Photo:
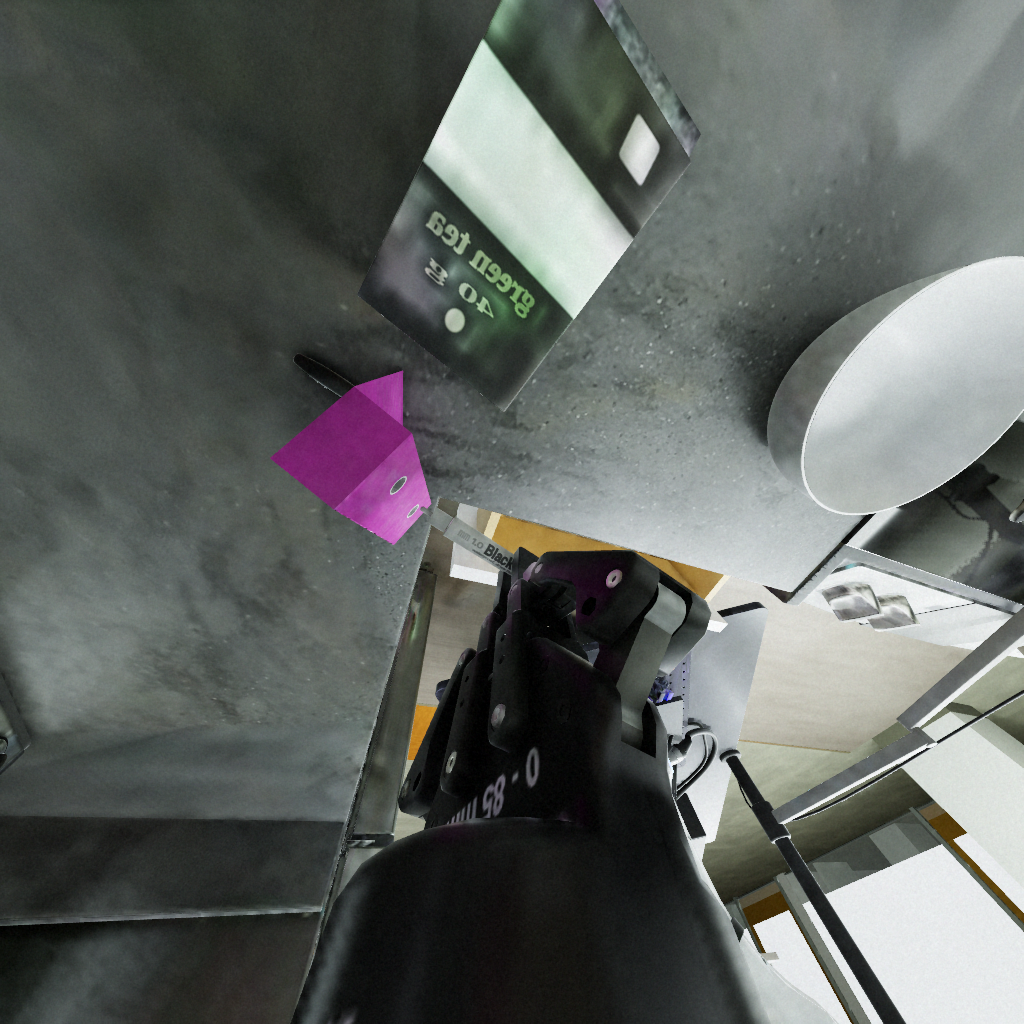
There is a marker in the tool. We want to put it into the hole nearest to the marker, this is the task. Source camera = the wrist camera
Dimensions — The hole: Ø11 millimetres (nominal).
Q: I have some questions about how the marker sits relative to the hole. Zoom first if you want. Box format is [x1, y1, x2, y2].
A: [350, 430, 480, 560]
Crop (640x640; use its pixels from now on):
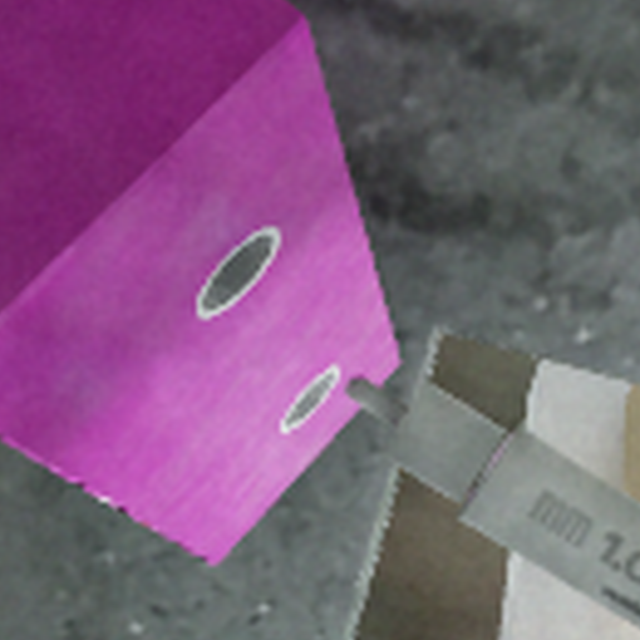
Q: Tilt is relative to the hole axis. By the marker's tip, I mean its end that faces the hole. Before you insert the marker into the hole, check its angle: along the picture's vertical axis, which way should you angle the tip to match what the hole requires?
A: Up
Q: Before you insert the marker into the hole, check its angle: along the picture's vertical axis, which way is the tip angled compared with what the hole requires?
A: Down
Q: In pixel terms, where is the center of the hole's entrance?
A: (238, 273)
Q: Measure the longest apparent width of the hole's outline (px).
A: 101
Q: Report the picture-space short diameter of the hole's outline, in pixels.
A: 32
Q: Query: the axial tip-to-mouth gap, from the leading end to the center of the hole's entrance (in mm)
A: 19
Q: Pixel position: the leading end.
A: (346, 381)
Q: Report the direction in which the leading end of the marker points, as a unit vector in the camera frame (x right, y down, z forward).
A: [-0.82, -0.55, -0.19]
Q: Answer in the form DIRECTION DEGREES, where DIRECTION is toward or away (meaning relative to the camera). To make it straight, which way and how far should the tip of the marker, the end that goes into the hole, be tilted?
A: away 9.2
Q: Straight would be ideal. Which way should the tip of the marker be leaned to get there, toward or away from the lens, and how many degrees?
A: Away from the lens, 9.2°
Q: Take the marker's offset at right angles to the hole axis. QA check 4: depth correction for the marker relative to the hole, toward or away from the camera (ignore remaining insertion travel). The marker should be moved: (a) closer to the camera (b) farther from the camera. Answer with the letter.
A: b
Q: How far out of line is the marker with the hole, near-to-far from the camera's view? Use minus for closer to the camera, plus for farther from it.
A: -8 mm
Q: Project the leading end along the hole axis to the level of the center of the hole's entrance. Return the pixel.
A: (209, 270)
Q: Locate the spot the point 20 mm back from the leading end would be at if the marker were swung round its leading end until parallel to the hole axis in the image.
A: (493, 499)
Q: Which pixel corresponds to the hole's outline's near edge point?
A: (225, 262)
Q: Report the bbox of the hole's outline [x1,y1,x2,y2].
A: [202, 234, 274, 311]
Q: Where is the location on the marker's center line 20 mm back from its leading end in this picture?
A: (506, 482)
